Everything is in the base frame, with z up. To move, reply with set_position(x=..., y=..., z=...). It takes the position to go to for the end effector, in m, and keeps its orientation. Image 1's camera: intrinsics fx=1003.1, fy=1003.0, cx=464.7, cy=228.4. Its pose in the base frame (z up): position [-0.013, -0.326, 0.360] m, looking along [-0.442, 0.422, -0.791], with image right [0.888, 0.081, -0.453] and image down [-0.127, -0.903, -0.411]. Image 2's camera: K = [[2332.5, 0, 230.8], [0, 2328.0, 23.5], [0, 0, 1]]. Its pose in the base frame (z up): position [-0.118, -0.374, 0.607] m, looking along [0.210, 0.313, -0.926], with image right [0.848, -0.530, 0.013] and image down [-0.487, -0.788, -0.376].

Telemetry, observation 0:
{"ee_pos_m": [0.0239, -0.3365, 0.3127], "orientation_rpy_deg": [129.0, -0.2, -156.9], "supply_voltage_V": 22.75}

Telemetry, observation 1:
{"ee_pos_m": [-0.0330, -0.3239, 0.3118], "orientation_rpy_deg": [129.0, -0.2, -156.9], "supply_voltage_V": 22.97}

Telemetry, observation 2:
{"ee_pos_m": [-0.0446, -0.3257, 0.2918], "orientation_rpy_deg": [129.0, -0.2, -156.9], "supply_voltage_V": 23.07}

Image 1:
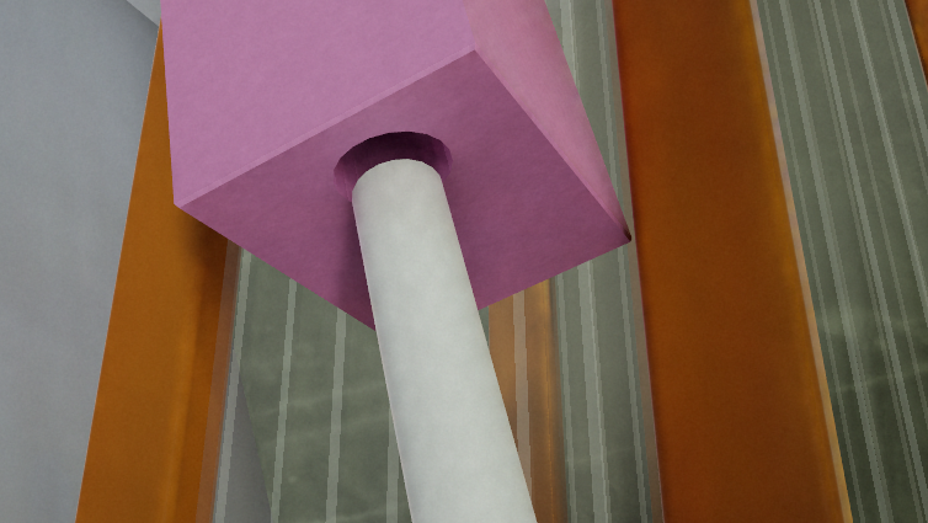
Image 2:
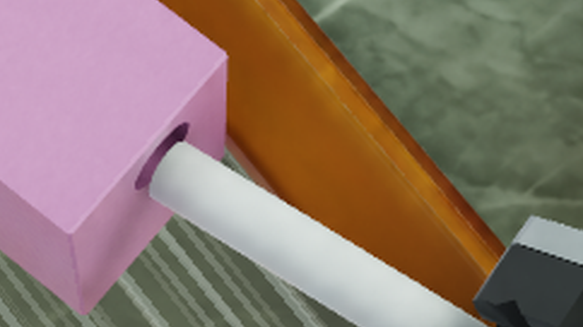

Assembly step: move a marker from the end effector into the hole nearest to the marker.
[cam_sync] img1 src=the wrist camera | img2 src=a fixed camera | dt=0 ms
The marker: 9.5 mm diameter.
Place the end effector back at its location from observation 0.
set_position(x=0.0239, y=-0.3365, z=0.3127)
